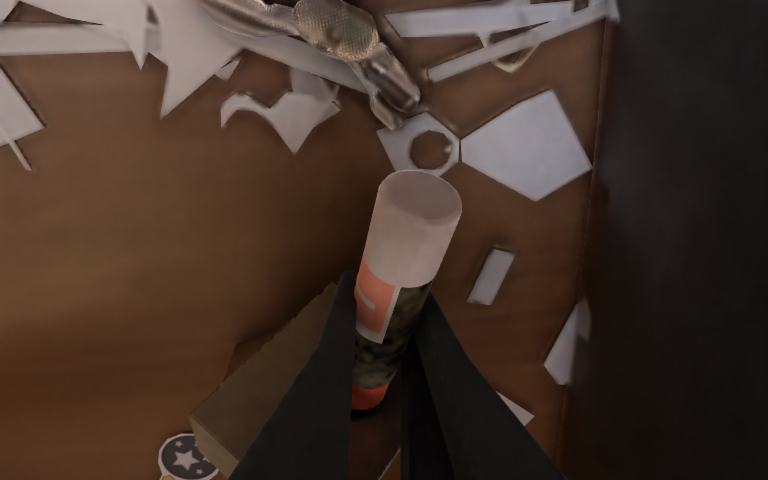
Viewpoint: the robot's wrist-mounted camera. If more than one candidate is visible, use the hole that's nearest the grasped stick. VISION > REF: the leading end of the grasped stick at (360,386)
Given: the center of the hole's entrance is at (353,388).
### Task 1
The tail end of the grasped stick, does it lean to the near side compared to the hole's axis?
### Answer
no
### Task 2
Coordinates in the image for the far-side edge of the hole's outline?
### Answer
(362,361)
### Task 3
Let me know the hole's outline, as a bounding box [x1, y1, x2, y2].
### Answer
[323, 360, 383, 418]
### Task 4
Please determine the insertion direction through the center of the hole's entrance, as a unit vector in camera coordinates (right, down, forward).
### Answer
[-0.19, 0.65, 0.73]
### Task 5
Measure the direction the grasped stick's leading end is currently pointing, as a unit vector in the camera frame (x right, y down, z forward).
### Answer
[-0.19, 0.70, 0.69]
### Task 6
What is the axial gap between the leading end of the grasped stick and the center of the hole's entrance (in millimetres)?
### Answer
3.1
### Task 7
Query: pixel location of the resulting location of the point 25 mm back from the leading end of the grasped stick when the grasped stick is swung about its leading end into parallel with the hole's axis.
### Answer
(373,349)
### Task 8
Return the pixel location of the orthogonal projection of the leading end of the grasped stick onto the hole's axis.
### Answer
(355,384)
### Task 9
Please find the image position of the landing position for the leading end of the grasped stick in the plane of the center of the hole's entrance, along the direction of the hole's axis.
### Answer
(358,390)
